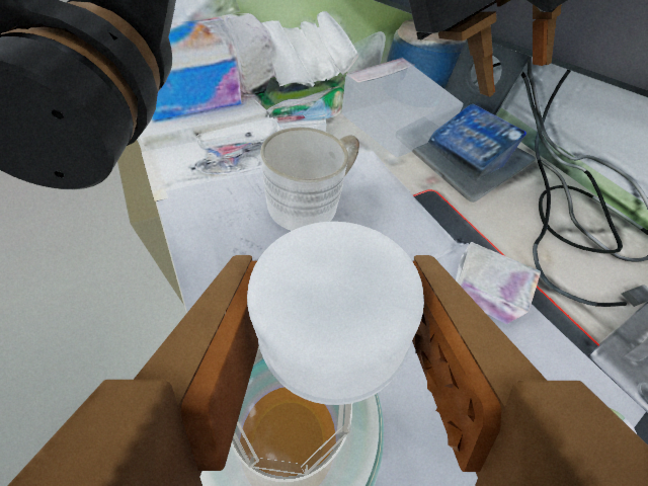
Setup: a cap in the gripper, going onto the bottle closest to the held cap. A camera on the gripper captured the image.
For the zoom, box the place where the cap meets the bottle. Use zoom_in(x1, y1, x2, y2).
zoom_in(130, 106, 510, 486)
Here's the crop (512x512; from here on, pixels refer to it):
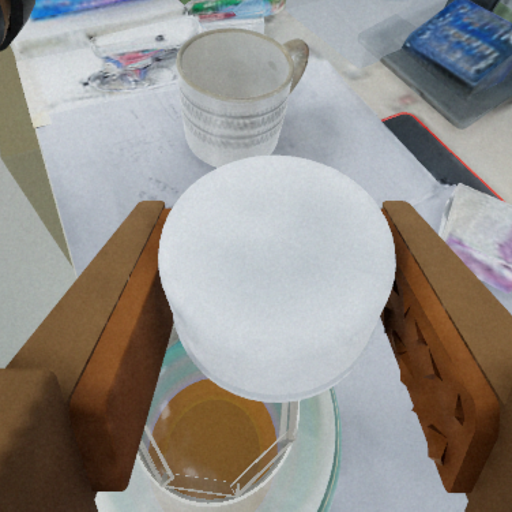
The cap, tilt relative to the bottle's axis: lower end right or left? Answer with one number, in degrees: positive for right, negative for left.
7
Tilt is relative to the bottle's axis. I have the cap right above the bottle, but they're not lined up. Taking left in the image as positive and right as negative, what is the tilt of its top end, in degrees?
7°
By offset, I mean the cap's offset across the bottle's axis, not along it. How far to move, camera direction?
14.1 mm toward the camera.
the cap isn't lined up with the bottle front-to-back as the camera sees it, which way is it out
back, away from the camera
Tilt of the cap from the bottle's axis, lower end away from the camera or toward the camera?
toward
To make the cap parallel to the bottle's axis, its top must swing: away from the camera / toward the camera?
toward
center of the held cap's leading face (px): [274, 292]
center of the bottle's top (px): [215, 387]
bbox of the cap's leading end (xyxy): [174, 212, 375, 403]
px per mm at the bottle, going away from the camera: 8.0
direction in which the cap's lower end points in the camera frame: [0.01, 0.66, 0.75]
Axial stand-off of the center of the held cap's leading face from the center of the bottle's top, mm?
Unclear from nearly end-on: about 0 to 8 mm. A side view would settle it.
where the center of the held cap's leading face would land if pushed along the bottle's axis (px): [270, 302]
